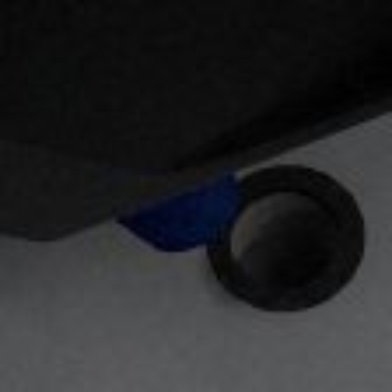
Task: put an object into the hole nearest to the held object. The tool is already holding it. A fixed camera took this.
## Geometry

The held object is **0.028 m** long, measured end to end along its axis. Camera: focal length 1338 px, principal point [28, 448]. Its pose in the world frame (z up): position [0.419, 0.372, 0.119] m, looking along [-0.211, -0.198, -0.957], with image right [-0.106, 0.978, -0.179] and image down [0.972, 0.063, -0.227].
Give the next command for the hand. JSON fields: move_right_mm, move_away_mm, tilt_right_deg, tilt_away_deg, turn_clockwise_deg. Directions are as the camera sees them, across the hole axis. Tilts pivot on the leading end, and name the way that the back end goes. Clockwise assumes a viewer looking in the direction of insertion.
{"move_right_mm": 7.4, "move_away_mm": 1.5, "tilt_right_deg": 16, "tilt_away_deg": 5, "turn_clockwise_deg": 0}
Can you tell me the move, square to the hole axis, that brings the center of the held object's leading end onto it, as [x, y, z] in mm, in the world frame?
[-2.6, 7.1, 0.0]
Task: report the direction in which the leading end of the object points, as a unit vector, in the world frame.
[-0.11, 0.27, -0.96]
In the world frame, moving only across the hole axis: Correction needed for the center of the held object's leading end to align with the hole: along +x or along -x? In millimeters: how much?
2.6 mm -x
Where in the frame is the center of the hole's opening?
[284, 237]
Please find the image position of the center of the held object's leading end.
[184, 200]
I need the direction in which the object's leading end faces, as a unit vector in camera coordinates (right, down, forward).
[0.45, 0.12, 0.89]
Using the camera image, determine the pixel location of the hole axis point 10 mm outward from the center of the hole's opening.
[285, 186]
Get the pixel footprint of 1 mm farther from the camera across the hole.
11.5
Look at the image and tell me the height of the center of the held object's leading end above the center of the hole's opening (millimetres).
12.9
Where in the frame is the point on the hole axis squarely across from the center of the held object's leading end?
[285, 170]
